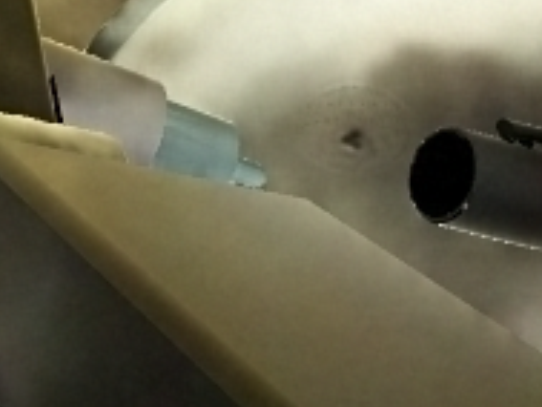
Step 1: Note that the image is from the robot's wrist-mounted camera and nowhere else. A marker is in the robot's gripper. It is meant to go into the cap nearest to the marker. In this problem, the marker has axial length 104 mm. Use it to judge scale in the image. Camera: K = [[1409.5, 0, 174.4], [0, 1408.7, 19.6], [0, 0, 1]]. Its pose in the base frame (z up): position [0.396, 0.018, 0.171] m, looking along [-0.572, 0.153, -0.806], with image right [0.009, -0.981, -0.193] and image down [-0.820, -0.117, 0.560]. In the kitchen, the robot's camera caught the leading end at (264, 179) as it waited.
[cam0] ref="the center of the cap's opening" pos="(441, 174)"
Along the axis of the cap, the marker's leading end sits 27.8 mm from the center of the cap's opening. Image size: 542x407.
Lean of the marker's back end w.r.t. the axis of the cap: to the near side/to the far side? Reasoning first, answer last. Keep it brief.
If it were straight, the marker would be seen about 54° from end-on
It's seen about 60° from end-on
Its back end leans 60 - 54 = 6° to the far side, so its leading end points to the near side
So: Far side
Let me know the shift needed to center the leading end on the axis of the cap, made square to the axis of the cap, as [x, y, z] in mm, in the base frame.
[3.0, 1.0, -5.0]
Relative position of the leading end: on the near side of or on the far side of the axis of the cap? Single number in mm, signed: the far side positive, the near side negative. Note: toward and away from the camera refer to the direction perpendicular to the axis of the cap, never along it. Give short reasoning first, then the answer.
Leading end at (264, 179), cap at (441, 174)
Gap along the axis ≈ 27.8 mm
Pushed straight in, it lands at (445, 220)
Its miss has a component of 13.8 px to the near side
Scale that way ≈ 5.7 px/mm
Offset = 13.8 / 5.7 = 2.4 mm
So: -2.4
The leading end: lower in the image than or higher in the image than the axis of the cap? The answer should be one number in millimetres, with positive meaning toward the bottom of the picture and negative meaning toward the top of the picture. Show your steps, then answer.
Leading end at (264, 179), cap at (441, 174)
Gap along the axis ≈ 27.8 mm
Pushed straight in, it lands at (445, 220)
Its miss has a component of 44.3 px toward the bottom of the picture
Scale that way ≈ 8.18 px/mm
Offset = 44.3 / 8.18 = 5.4 mm
So: 5.4
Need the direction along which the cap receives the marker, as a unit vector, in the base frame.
[-0.48, -0.76, -0.44]
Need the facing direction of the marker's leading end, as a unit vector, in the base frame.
[-0.50, -0.81, -0.31]
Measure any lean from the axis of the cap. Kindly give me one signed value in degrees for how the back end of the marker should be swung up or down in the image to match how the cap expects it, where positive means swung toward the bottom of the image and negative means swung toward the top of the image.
+5°
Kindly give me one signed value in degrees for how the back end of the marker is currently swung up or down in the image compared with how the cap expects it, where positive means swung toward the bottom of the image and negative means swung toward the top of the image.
-5°
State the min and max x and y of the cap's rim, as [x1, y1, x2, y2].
[411, 131, 473, 217]
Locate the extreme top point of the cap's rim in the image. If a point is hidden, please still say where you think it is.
(451, 131)
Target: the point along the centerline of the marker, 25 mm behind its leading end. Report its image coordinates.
(67, 110)
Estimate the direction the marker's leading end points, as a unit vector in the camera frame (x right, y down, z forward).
[0.85, 0.33, 0.41]
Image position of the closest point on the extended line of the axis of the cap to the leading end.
(263, 129)
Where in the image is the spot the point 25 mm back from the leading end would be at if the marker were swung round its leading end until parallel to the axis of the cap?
(71, 134)
